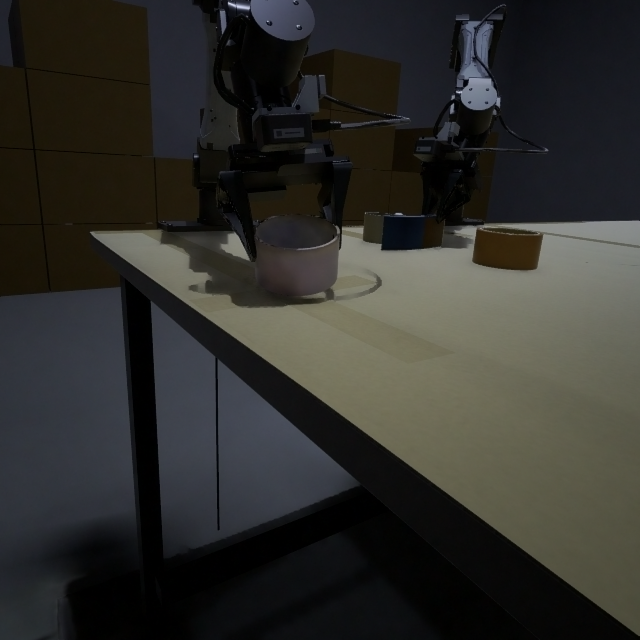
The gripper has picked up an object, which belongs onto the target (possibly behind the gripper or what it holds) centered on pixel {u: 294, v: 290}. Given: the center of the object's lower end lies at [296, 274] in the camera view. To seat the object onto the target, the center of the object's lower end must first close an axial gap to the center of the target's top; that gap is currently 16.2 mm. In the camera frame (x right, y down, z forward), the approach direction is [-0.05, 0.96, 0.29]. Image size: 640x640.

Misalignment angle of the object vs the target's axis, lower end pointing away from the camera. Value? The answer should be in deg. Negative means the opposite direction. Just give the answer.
17.6
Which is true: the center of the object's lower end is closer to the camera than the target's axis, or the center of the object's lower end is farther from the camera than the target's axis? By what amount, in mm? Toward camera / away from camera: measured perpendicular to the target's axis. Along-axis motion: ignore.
Hard to tell from this view: somewhere between 2 mm closer and 16 mm farther. A closer look or another angle would help.
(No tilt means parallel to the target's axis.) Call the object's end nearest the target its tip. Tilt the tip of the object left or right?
Left
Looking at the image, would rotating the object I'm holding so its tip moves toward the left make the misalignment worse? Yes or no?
No
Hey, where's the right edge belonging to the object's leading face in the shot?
[337, 275]
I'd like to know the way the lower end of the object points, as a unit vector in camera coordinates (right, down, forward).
[-0.03, 0.82, 0.57]
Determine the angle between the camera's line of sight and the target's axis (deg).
76.3°
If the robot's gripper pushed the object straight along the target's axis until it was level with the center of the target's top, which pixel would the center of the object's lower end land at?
[295, 290]
